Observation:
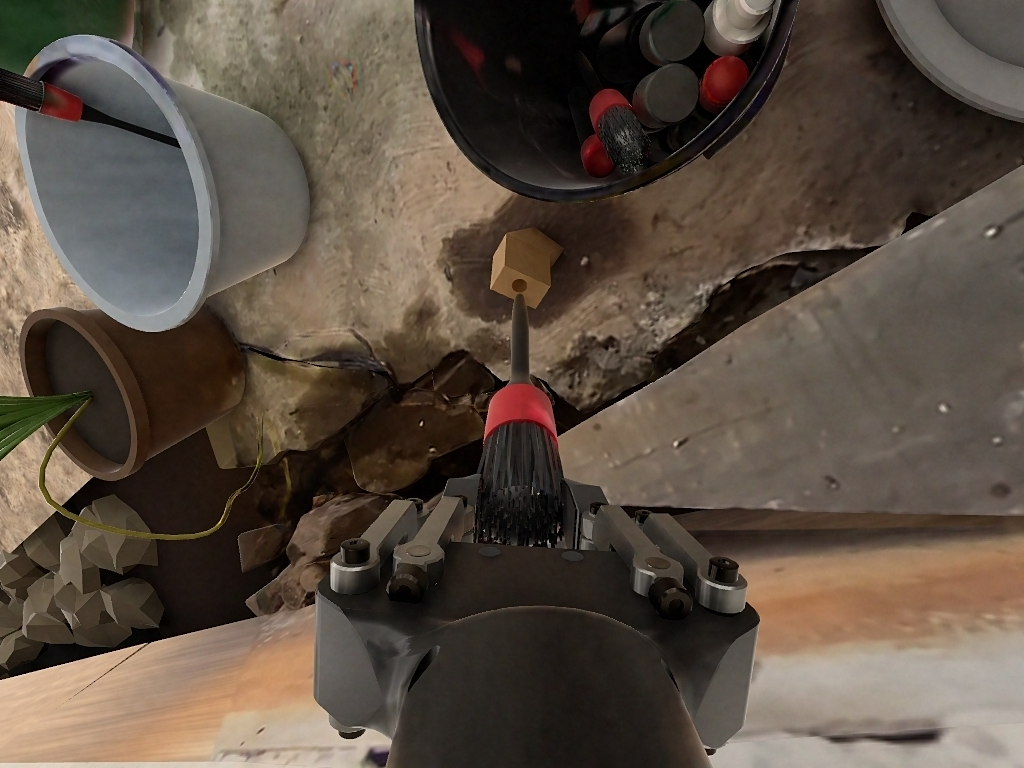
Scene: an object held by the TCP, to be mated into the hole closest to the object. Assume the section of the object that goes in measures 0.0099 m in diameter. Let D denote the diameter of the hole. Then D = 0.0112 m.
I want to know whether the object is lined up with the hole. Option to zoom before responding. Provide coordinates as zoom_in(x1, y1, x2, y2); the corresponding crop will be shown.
zoom_in(470, 250, 570, 350)
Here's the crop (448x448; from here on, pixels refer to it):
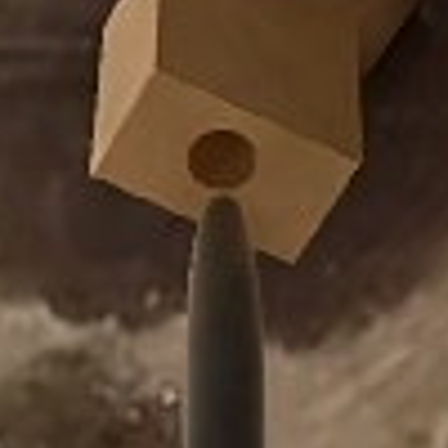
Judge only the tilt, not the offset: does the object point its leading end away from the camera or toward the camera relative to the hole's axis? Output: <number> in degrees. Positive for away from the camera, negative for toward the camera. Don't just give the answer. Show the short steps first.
Leading end at [222, 206]
50 mm back along its center line: [224, 345]
If it were straight, that would be at [217, 408]
The difference has a component of 58.7 px toward the camera
At about 5.64 px/mm, that's 58.7 / 5.64 = 10.4 mm
Its back end leans asin(10.4 / 50) = 12° that way, so its leading end points away from the camera
So: 12
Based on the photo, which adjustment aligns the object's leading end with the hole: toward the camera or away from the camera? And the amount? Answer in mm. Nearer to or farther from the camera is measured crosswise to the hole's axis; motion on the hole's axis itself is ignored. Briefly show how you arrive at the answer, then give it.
Leading end at [222, 206], hole at [222, 160]
Gap along the axis ≈ 8.8 mm
Pushed straight in, it lands at [223, 174]
Its miss has a component of 14.5 px away from the camera
Scale that way ≈ 5.37 px/mm
Offset = 14.5 / 5.37 = 2.7 mm
So: toward, 2.7 mm
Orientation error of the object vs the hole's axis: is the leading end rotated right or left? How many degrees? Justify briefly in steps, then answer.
Leading end at [222, 206]
50 mm back along its center line: [224, 345]
If it were straight, that would be at [217, 408]
The difference has a component of 5.2 px right
At about 7.15 px/mm, that's 5.2 / 7.15 = 0.7 mm
Its back end leans asin(0.7 / 50) = 1° that way, so its leading end points left
So: left, 1°
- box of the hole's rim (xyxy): [186, 129, 257, 190]
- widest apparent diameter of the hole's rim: 71 px
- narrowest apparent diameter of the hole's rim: 60 px
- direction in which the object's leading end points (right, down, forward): [0.01, -0.52, 0.86]
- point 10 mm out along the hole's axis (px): [221, 196]
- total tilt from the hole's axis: 12°
